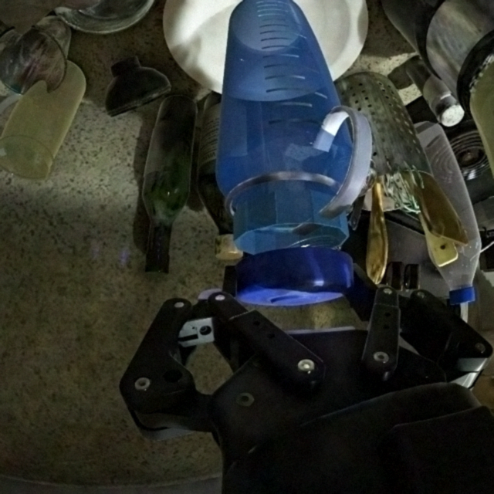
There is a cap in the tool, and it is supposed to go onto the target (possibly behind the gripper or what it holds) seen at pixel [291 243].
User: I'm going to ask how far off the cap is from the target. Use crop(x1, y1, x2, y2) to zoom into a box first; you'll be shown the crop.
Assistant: crop(190, 170, 420, 400)
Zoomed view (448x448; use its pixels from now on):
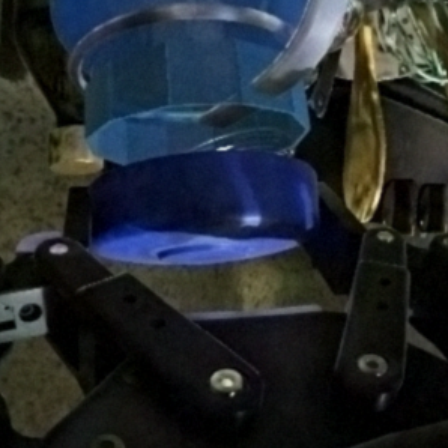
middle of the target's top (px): x=197, y=142
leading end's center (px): x=203, y=186
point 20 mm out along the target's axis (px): x=201, y=209
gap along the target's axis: 1.0 cm
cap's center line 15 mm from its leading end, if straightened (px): x=205, y=233
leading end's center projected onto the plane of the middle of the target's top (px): x=201, y=155
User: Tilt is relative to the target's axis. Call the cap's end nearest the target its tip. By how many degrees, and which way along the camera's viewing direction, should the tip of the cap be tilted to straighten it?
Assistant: 4.7° toward the camera
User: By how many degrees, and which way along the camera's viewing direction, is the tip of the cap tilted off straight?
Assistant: 4.7° away from the camera
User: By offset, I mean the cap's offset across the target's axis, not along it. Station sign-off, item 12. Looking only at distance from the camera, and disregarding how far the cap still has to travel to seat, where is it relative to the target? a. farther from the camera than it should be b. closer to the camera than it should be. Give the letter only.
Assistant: a
